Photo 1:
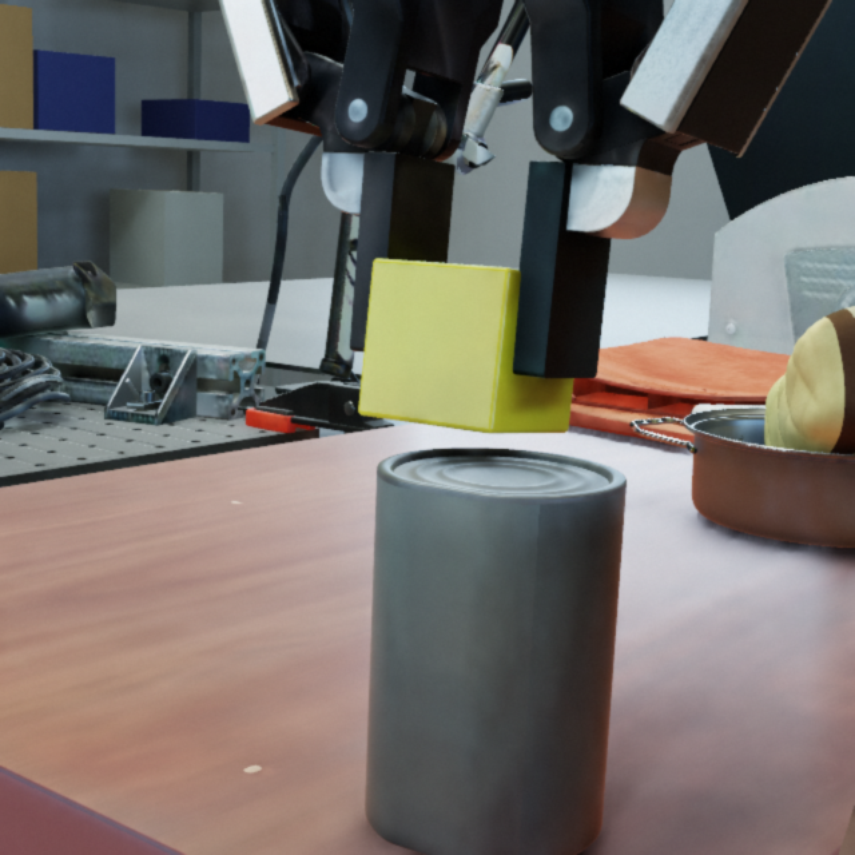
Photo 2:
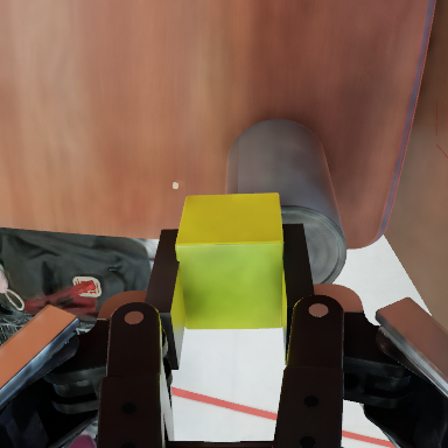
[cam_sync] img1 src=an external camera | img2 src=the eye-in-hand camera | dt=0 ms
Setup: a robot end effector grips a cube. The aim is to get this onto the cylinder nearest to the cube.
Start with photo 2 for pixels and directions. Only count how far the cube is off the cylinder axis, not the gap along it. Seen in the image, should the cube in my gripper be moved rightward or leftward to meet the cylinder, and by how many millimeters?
Rightward, 16.3 mm

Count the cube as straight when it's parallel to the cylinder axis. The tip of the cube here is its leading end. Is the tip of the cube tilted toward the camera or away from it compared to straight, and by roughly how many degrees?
Away from the camera, 6.6°

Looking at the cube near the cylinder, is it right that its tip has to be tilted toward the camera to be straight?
Yes

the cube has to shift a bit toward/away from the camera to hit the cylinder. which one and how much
away, 14.3 mm

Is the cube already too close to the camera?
Yes
